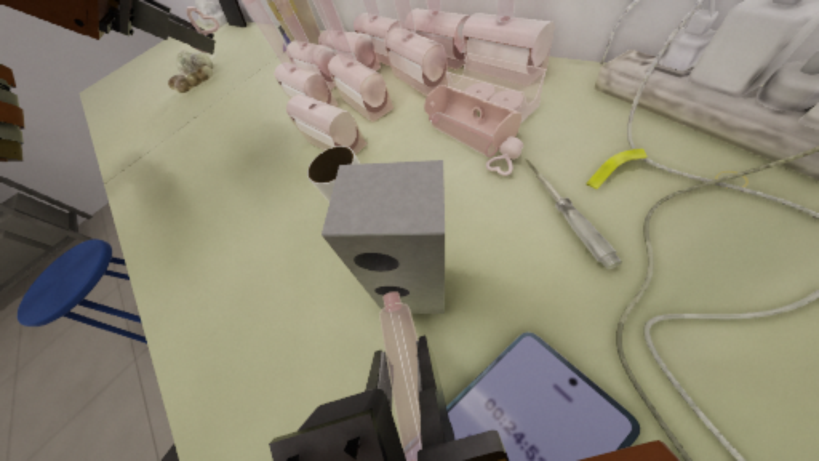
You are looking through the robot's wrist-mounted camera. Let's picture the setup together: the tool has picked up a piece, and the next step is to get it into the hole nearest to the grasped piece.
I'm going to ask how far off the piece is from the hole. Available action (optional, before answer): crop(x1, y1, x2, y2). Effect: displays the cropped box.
crop(300, 270, 470, 440)
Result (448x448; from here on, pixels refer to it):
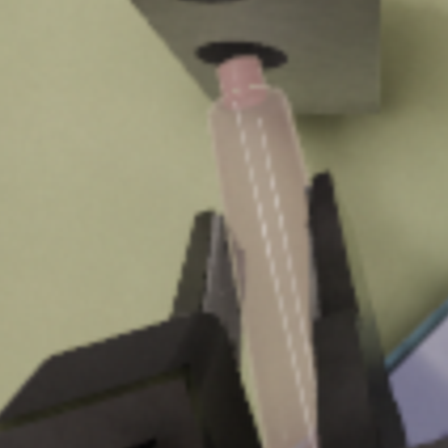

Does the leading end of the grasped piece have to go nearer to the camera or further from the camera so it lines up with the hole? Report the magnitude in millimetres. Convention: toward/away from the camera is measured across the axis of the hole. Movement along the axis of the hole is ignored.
Hard to tell from this view: probably between 11.0 mm nearer and 4.0 mm further. I'd look again from closer, or from another side.

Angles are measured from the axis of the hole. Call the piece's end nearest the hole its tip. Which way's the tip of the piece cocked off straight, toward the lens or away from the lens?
Away

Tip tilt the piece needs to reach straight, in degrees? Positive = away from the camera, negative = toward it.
-4.4°

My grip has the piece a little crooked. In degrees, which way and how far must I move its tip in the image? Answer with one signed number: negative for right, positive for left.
-16.6°

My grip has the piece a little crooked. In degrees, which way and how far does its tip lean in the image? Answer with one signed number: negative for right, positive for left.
16.6°

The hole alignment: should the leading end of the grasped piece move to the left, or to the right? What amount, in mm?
right, 0.7 mm

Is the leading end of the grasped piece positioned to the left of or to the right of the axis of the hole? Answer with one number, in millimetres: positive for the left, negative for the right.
+0.7
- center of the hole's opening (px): (241, 56)
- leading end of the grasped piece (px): (238, 65)
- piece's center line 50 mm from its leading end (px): (286, 287)
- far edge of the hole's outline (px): (240, 69)
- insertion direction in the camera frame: [0.05, -0.86, 0.51]
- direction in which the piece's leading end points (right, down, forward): [-0.24, -0.80, 0.54]
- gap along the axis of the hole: 2.7 mm
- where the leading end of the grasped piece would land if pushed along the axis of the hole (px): (239, 54)
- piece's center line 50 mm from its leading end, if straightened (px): (217, 295)
